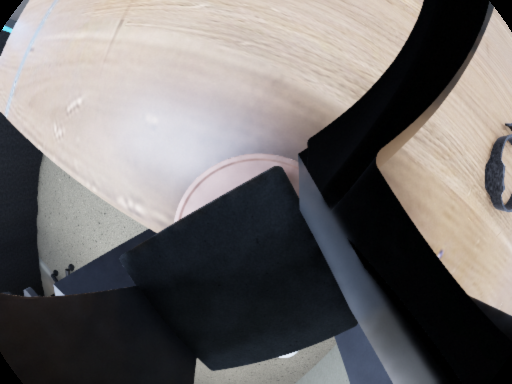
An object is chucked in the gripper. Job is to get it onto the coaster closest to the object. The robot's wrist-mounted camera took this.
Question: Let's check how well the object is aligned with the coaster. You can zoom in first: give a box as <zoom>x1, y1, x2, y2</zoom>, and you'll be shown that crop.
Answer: <zoom>110, 80, 390, 360</zoom>
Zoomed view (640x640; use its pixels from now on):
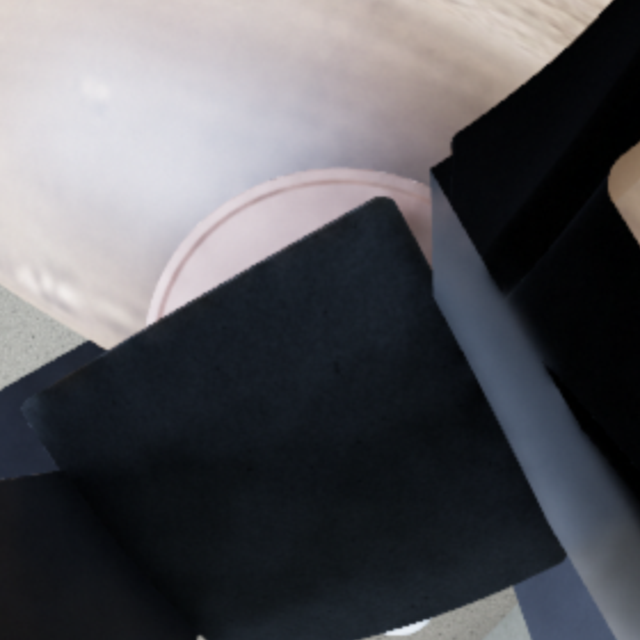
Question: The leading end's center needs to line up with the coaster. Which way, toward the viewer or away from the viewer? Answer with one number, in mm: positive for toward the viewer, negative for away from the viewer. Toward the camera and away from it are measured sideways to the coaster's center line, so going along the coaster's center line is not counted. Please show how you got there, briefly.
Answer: Leading end at (326, 363), coaster at (339, 381)
Gap along the axis ≈ 4.6 mm
Pushed straight on, it lands at (328, 356)
Its miss has a component of 22.8 px toward the viewer
Scale that way ≈ 4.1 px/mm
Offset = 22.8 / 4.1 = 5.6 mm
Answer: -5.6
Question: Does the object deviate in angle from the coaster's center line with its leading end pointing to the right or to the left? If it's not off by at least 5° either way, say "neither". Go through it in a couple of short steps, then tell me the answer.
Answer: Leading end at (326, 363)
50 mm back along its center line: (289, 504)
If it were straight, that would be at (295, 506)
The difference has a component of 6.8 px to the left
At about 8.49 px/mm, that's 6.8 / 8.49 = 0.8 mm
Its back end leans asin(0.8 / 50) = 1° that way, so its leading end points to the right
Answer: neither
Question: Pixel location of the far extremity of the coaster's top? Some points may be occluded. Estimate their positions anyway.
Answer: (313, 530)
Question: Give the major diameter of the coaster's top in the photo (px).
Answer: 376
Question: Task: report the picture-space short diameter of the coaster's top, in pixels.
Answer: 348
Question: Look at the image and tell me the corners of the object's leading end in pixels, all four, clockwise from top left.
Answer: (166, 315), (379, 194), (488, 404), (283, 496)
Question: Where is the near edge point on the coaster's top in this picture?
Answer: (371, 182)
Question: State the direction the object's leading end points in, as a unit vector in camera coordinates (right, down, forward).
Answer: [0.07, -0.12, 0.99]
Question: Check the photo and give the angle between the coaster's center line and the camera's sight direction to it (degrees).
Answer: 23
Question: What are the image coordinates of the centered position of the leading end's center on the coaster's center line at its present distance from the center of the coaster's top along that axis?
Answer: (338, 389)
